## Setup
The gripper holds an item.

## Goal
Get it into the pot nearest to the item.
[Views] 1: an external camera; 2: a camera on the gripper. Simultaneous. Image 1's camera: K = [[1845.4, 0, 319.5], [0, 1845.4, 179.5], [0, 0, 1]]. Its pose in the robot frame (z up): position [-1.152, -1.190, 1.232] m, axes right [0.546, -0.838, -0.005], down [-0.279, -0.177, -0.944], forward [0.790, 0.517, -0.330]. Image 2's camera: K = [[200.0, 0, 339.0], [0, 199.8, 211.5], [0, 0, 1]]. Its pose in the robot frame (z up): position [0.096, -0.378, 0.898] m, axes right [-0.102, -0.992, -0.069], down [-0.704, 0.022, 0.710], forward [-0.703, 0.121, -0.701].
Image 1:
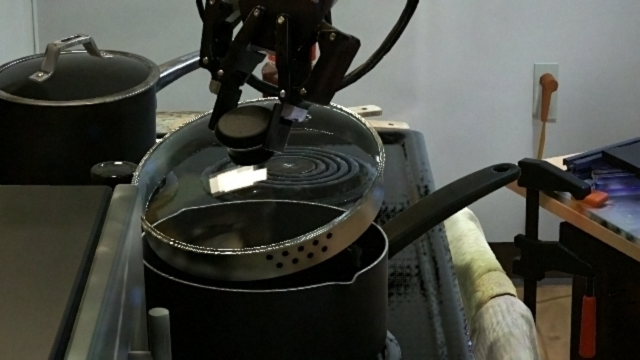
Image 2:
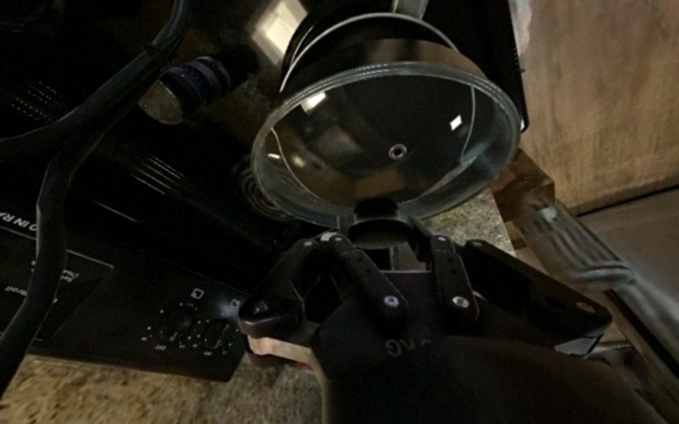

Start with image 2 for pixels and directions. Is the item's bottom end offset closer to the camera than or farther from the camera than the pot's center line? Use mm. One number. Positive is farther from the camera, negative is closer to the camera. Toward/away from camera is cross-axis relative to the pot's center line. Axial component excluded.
0
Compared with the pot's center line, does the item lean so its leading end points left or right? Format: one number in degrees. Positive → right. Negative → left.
-1
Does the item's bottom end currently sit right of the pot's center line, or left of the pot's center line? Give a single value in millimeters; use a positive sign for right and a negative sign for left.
1
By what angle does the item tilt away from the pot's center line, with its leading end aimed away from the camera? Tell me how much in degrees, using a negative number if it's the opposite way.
-19
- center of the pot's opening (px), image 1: (262, 243)
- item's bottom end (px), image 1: (263, 201)
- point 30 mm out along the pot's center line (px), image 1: (262, 208)
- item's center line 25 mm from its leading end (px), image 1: (257, 176)
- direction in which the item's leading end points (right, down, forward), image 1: [0.15, 0.79, 0.59]
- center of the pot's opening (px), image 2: (369, 144)
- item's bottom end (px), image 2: (371, 162)
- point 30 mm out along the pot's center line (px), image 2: (370, 158)
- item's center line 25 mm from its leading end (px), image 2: (373, 183)
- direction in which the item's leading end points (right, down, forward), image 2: [0.00, -0.90, 0.43]
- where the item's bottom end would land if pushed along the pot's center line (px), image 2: (369, 144)
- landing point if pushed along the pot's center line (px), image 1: (263, 243)
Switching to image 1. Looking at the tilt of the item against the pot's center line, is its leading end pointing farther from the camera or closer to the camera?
farther
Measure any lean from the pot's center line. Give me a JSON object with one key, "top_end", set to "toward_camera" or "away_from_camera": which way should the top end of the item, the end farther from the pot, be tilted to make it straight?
{"top_end": "away_from_camera"}
